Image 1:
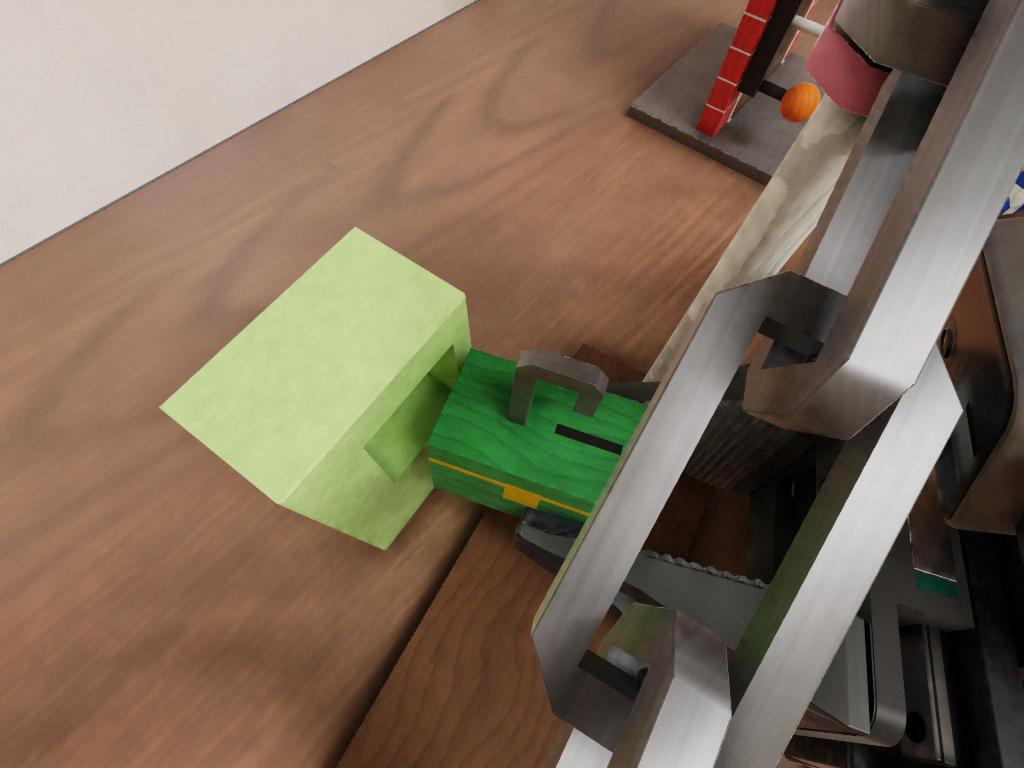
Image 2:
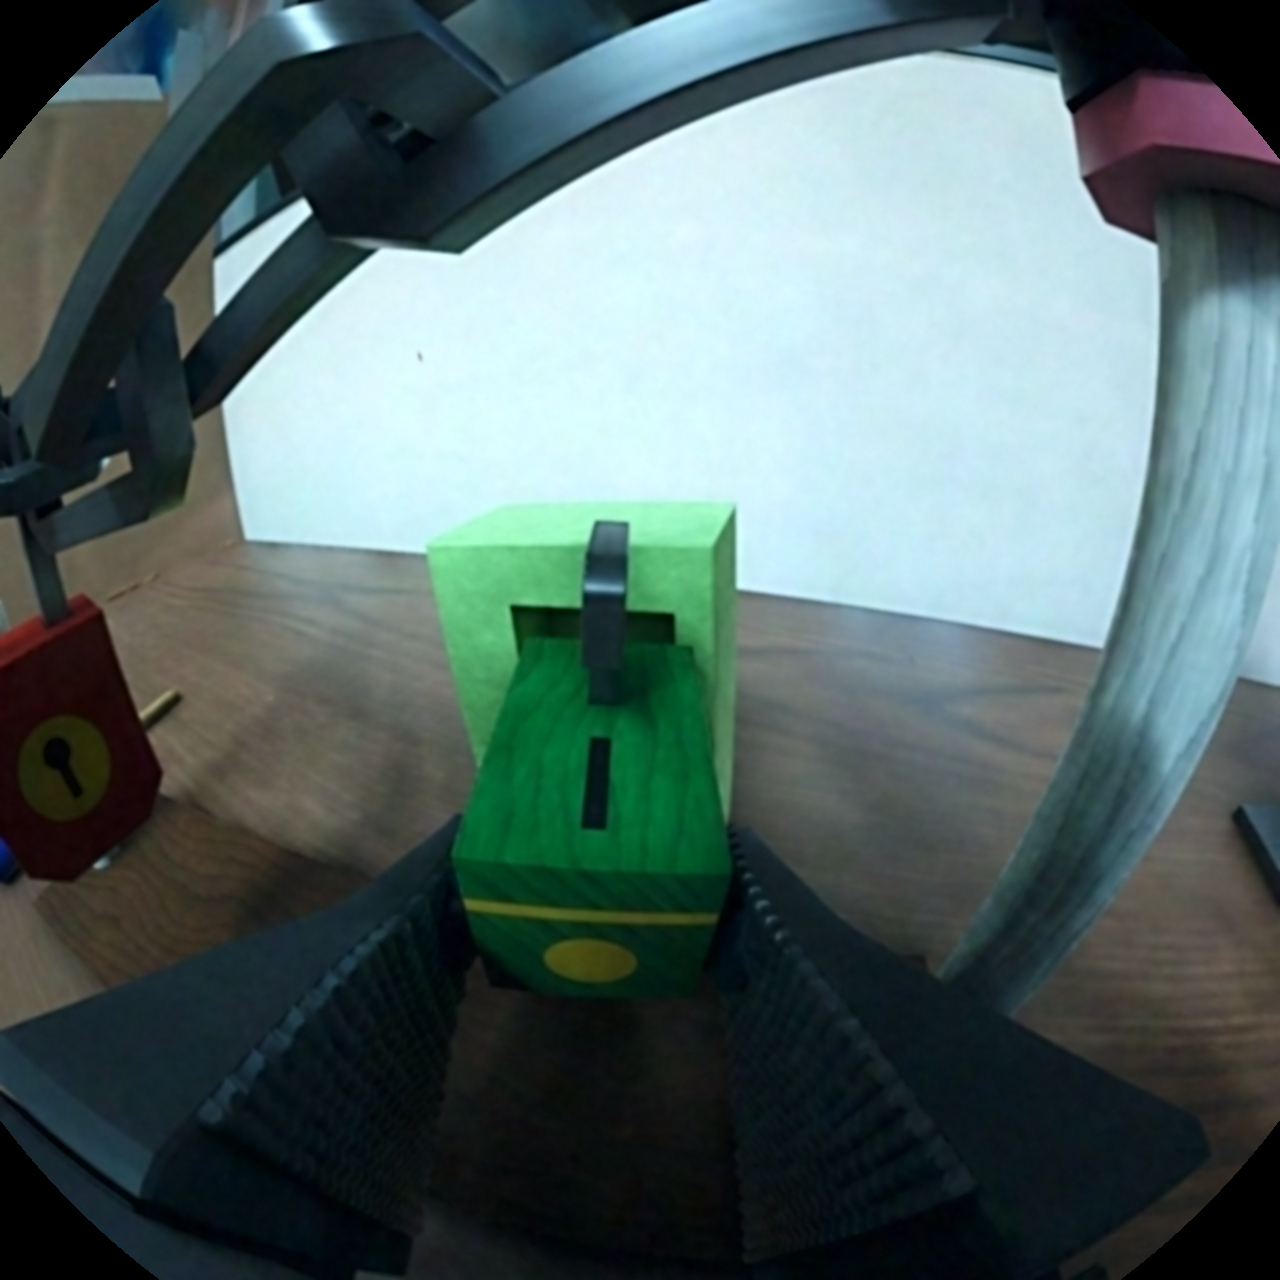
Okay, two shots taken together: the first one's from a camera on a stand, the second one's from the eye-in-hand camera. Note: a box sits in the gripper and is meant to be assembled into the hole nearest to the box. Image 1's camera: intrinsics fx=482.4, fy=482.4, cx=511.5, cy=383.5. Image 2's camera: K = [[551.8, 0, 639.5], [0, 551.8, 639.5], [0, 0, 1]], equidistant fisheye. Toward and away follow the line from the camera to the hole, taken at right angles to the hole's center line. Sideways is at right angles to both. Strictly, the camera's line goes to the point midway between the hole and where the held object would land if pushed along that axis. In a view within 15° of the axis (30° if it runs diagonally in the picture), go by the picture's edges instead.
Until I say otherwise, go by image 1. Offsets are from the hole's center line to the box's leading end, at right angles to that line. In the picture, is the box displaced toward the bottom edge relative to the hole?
No
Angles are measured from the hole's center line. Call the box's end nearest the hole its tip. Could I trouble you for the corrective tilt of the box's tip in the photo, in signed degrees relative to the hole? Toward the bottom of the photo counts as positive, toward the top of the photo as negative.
-15°
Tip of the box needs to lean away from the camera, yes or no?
Yes
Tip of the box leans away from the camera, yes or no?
No
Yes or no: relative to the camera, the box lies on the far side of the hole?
Yes
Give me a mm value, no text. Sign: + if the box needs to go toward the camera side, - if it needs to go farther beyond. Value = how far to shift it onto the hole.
2.0
